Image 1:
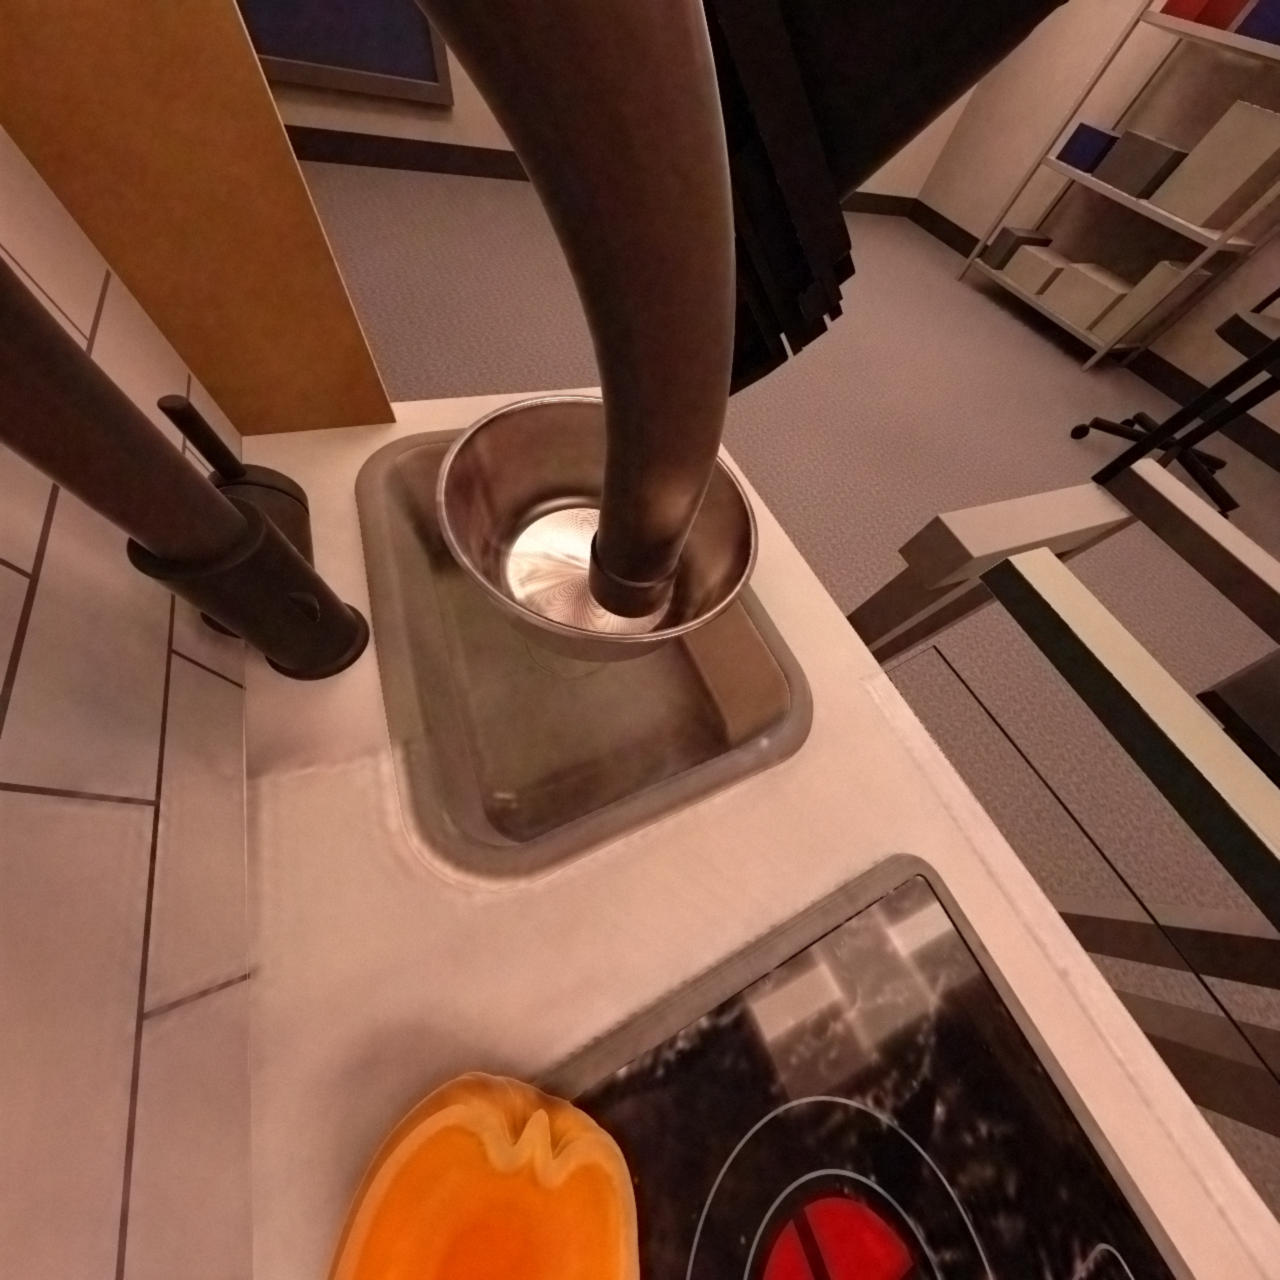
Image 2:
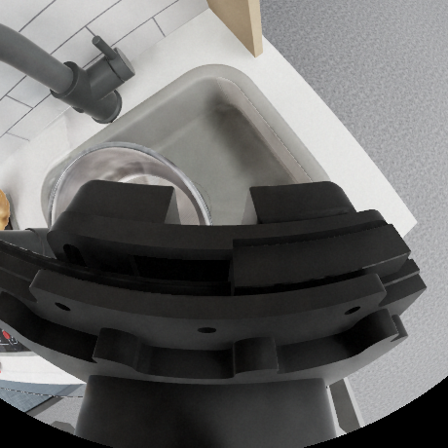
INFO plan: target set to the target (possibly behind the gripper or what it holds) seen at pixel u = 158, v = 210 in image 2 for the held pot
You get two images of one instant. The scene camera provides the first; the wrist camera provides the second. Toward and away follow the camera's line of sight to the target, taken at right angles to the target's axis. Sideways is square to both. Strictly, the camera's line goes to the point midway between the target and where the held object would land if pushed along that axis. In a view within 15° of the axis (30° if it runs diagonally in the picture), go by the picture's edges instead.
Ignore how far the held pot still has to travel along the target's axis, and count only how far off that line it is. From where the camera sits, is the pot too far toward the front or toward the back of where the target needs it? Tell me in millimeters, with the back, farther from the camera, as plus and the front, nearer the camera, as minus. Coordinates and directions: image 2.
+6.1 mm

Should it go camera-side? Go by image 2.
Yes.

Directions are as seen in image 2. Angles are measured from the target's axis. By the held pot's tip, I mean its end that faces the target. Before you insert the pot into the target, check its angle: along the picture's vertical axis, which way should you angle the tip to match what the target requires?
Down

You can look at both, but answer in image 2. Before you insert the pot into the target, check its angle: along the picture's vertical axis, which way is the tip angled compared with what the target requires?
Up

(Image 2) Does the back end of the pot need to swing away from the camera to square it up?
No

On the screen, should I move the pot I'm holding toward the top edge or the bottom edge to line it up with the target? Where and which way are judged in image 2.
top

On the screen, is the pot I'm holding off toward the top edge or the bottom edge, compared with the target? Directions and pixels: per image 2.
bottom

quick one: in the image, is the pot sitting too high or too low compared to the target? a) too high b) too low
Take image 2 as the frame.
b
